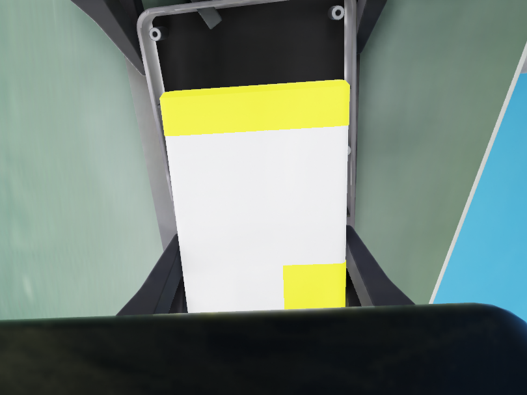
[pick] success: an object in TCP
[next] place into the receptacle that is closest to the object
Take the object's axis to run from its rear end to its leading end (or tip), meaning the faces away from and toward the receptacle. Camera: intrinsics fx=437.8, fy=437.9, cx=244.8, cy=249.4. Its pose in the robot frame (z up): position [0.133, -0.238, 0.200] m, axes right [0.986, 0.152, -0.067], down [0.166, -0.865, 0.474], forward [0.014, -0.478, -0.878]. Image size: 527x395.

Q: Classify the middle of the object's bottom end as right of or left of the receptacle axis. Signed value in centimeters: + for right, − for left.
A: 0.05

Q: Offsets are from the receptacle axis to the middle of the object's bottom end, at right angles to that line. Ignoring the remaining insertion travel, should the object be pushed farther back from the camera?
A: Yes.

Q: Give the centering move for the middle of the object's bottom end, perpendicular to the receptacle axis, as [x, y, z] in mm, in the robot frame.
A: [0.1, -6.3, 0.0]

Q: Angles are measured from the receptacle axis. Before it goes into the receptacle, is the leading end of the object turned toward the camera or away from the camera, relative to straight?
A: away

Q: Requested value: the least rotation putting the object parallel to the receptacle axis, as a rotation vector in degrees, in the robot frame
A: [6, 1, 0]

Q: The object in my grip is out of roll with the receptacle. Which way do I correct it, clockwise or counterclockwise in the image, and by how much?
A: Counterclockwise, by 1.9°.

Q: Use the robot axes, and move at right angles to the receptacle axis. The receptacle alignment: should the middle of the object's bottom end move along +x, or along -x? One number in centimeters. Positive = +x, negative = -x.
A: 0.01

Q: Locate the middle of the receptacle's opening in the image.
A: (263, 219)

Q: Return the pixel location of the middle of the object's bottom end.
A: (263, 235)

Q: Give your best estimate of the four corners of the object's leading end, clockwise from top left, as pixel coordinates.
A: (172, 90), (341, 79), (337, 353), (203, 355)

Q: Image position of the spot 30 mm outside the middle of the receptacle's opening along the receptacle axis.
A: (260, 251)

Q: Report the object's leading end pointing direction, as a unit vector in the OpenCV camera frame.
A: [0.07, -0.37, 0.93]

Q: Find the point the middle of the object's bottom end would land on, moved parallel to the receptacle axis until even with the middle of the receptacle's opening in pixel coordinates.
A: (265, 206)

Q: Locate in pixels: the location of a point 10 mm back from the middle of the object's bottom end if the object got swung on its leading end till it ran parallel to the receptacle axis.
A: (262, 248)

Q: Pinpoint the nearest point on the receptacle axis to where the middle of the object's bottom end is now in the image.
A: (260, 250)
